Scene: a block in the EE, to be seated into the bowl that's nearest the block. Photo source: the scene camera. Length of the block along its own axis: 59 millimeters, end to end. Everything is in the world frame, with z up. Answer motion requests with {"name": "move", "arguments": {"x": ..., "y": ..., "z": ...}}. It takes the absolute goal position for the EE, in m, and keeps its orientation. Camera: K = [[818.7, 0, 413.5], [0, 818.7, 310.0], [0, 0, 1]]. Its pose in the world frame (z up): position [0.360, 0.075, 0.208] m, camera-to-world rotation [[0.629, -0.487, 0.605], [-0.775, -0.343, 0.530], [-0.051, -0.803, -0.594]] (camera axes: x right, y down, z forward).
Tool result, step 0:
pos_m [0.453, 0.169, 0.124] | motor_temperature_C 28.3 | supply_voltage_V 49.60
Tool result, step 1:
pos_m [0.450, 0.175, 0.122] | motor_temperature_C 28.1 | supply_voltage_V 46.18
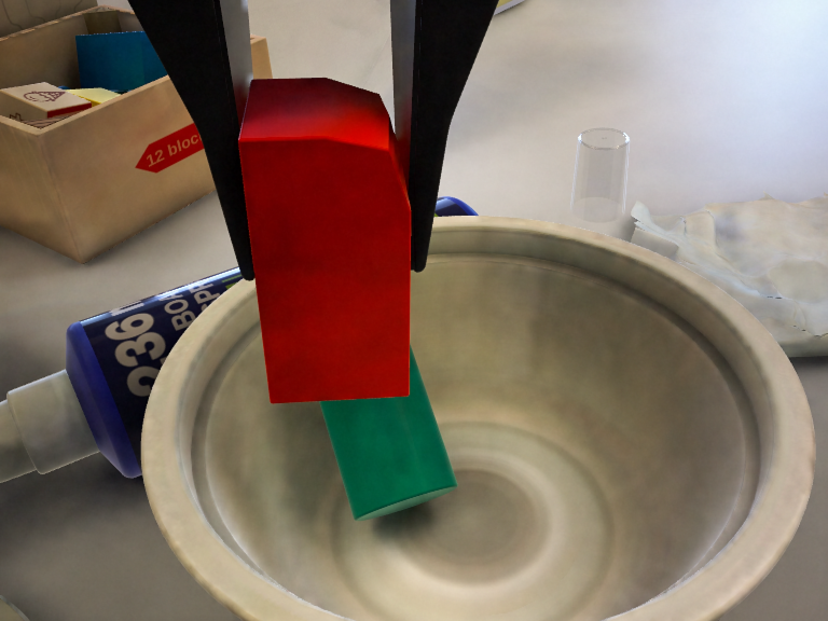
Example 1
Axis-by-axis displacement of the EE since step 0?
[-0.003, 0.006, -0.002]
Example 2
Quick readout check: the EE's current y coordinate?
0.175 m
